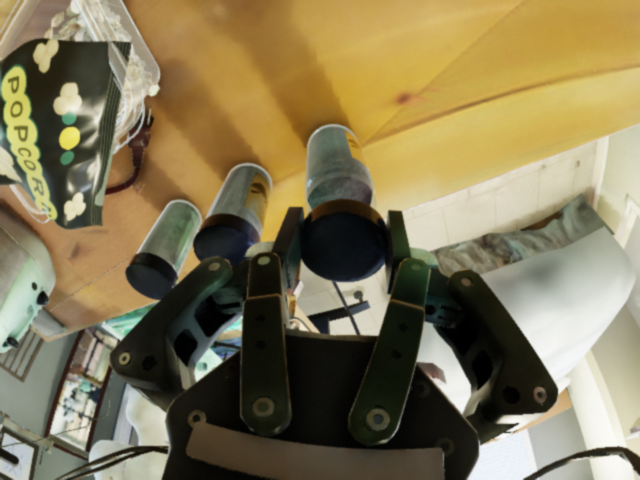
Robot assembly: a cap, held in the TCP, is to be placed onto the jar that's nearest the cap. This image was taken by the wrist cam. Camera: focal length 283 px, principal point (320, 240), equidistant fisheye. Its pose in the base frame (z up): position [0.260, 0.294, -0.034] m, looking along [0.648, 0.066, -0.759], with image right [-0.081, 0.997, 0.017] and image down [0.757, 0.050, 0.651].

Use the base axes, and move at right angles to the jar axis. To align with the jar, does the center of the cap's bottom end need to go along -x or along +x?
-x

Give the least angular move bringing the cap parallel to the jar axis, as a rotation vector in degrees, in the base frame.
[-7, 1, 0]

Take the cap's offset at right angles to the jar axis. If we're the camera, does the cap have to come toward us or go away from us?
toward us

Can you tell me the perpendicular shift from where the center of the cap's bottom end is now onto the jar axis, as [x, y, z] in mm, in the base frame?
[-5.3, -0.6, 0.0]

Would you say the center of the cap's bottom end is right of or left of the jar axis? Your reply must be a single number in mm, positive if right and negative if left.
-0.7

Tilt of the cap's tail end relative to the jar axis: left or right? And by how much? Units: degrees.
6.7° left

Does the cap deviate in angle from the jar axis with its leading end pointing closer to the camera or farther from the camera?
Farther

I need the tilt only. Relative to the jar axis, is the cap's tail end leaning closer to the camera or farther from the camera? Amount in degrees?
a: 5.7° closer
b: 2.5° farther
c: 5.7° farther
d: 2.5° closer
d

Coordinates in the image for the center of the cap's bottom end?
(344, 235)

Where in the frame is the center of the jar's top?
(340, 199)

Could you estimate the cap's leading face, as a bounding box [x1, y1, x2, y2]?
[301, 198, 387, 266]

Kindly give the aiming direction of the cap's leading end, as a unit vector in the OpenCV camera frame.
[0.10, -0.63, 0.77]

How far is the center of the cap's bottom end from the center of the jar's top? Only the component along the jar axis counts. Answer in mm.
26.2 mm

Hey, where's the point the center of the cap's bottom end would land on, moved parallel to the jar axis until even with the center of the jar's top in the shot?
(340, 207)
